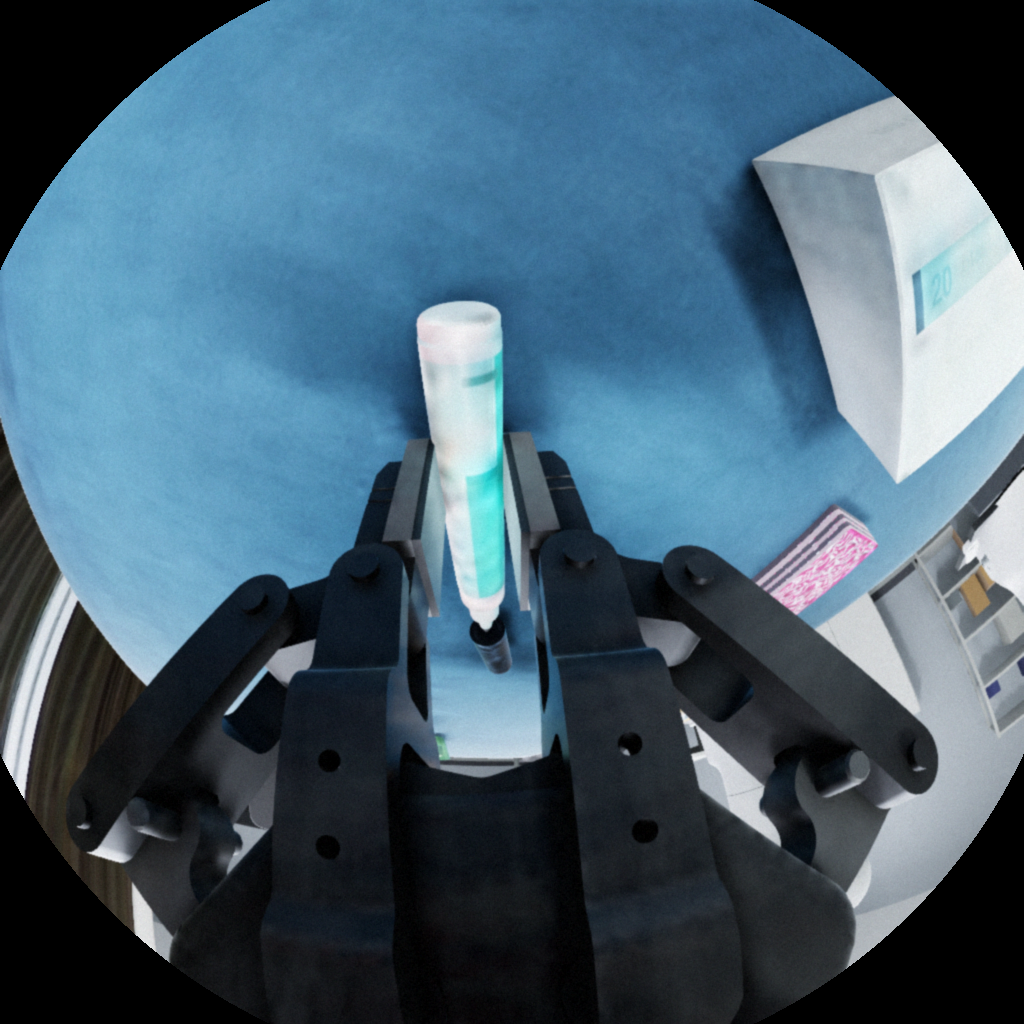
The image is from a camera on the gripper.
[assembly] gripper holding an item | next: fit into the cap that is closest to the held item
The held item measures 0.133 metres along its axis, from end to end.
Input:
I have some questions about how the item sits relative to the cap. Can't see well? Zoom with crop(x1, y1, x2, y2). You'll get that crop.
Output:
crop(450, 590, 550, 690)
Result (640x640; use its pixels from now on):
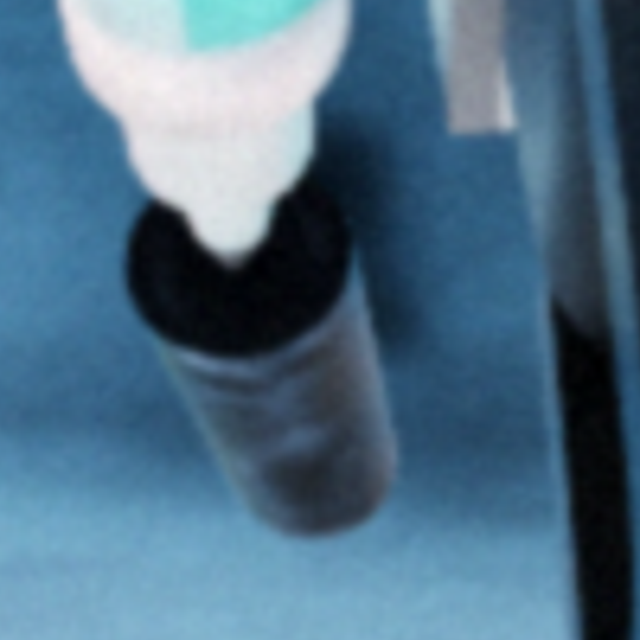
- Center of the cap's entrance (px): [237, 254]
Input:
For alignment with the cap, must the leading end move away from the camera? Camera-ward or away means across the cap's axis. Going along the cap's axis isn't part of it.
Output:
Yes
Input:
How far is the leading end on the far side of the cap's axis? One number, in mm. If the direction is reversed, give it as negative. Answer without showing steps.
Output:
-2.3
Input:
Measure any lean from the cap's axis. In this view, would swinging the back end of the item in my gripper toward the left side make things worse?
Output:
No
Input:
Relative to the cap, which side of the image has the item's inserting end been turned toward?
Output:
Left
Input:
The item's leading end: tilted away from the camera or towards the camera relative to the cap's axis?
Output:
Away
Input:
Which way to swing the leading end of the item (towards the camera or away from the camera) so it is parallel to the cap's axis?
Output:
Towards
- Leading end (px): [234, 255]
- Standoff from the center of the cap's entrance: 4.6 mm
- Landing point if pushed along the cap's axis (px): [244, 283]
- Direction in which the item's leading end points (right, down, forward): [-0.01, 0.68, 0.74]
